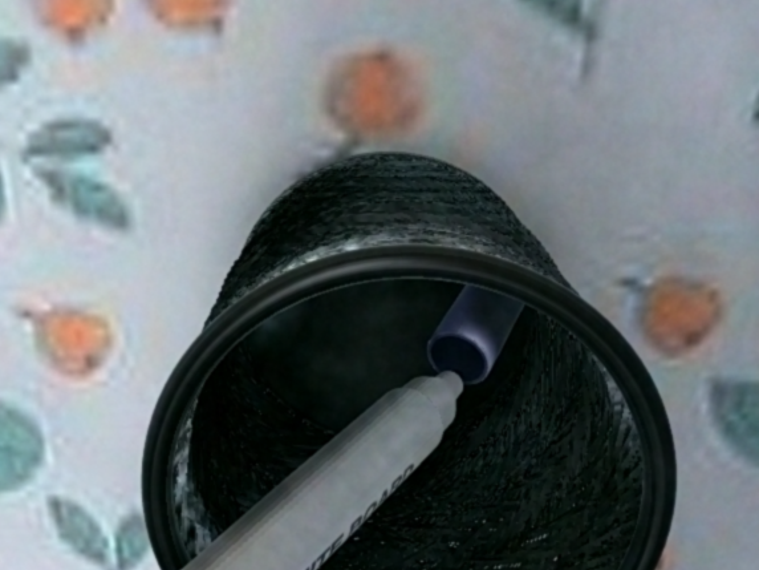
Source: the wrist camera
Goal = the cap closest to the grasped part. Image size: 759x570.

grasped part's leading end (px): (460, 373)
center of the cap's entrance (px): (457, 359)
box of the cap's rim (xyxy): [430, 336, 484, 381]
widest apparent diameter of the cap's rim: 58 px
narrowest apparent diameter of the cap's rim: 40 px
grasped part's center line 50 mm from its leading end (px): (354, 473)
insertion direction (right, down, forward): [0.46, -0.58, 0.68]
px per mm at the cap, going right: 4.3
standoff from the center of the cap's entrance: 3.0 mm
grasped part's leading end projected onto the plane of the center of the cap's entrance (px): (465, 365)
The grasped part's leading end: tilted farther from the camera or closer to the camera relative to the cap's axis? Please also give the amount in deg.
farther, 13°
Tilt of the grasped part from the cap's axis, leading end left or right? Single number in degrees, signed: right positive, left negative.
10
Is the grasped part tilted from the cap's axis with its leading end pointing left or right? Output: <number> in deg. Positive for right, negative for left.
10
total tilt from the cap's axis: 16°
